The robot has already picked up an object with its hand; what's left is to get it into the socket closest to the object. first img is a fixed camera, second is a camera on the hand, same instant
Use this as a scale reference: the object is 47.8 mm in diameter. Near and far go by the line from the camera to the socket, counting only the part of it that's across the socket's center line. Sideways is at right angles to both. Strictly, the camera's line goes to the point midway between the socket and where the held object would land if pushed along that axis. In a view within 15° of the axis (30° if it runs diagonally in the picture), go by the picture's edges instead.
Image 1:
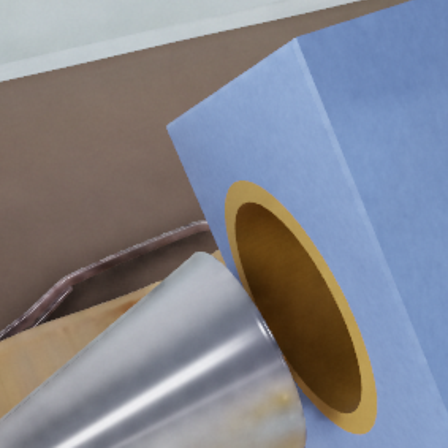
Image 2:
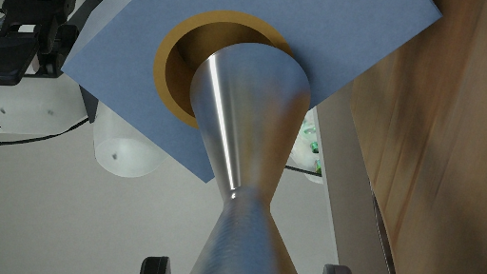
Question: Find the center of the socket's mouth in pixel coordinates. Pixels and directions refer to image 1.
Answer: [292, 308]
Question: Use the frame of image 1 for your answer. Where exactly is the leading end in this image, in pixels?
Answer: [244, 351]
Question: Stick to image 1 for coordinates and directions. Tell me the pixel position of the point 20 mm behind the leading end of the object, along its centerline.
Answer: [156, 402]
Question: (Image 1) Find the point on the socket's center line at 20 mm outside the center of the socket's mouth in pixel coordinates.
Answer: [205, 357]
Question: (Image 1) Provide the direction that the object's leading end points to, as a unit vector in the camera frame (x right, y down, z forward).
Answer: [0.77, -0.36, 0.53]
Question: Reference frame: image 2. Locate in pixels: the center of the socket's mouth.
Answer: [224, 77]
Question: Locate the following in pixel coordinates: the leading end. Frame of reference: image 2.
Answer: [250, 97]
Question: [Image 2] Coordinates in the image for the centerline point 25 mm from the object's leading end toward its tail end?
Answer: [248, 133]
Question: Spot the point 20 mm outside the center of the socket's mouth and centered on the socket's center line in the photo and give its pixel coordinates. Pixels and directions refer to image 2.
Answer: [223, 104]
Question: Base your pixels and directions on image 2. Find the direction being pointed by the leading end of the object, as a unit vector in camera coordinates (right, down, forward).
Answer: [0.03, -0.59, 0.81]
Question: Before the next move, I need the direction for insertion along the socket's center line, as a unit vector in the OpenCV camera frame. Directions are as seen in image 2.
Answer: [0.00, -0.60, 0.80]
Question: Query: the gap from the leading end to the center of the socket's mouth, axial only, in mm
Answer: 11
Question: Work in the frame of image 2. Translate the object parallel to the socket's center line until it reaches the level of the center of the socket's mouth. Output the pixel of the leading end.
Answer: [249, 83]
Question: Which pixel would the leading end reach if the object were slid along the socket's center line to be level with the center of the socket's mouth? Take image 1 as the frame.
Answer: [286, 327]
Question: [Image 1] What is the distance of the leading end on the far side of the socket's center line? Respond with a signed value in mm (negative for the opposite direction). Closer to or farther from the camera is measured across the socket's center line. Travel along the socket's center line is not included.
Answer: 10
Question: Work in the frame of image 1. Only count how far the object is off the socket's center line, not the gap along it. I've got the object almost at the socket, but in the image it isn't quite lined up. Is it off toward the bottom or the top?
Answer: bottom
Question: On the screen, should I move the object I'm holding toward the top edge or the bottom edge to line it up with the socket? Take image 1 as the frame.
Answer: top
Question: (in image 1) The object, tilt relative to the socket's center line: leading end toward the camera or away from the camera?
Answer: away
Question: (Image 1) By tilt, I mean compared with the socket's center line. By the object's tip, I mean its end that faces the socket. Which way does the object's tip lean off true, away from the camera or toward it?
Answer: Away
